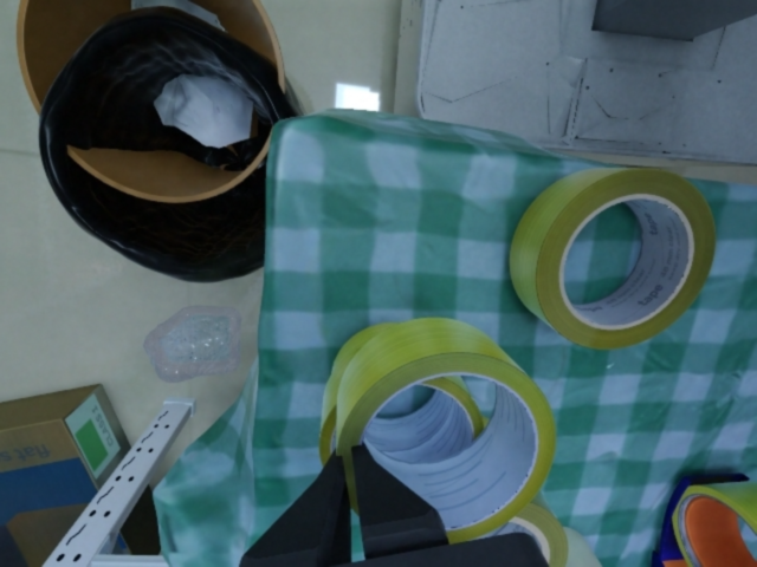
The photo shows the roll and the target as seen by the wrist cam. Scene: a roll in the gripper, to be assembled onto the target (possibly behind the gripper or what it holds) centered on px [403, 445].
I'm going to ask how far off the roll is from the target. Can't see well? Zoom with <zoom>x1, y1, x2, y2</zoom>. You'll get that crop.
<zoom>190, 127, 630, 567</zoom>
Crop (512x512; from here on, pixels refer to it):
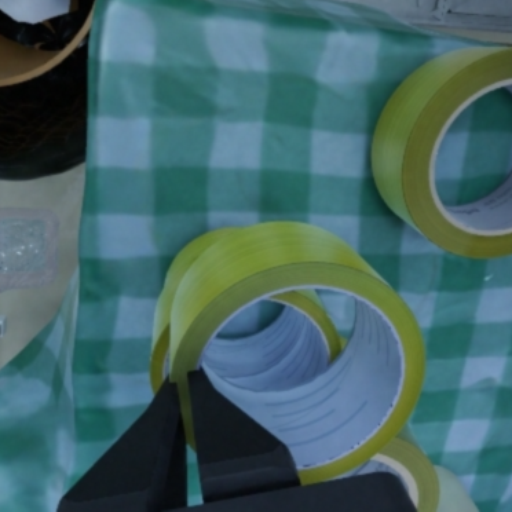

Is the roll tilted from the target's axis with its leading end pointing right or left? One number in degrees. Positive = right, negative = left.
-1

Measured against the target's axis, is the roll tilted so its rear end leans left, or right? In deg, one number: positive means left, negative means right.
-1

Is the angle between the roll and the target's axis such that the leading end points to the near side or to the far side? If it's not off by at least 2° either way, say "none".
far side

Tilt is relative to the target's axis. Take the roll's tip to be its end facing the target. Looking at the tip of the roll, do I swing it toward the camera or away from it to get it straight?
Toward

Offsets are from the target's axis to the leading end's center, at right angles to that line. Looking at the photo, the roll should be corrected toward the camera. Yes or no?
No

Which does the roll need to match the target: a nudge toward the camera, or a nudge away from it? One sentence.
It needs a nudge away from the camera.

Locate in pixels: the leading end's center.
(275, 319)

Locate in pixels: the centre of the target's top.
(247, 370)

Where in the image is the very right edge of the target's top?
(342, 344)

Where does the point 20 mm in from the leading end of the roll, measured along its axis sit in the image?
(286, 346)

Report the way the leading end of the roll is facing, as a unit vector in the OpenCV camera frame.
[-0.10, -0.25, 0.96]

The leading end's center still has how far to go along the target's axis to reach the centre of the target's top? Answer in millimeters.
2.5 mm

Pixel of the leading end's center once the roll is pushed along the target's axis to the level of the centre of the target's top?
(273, 315)
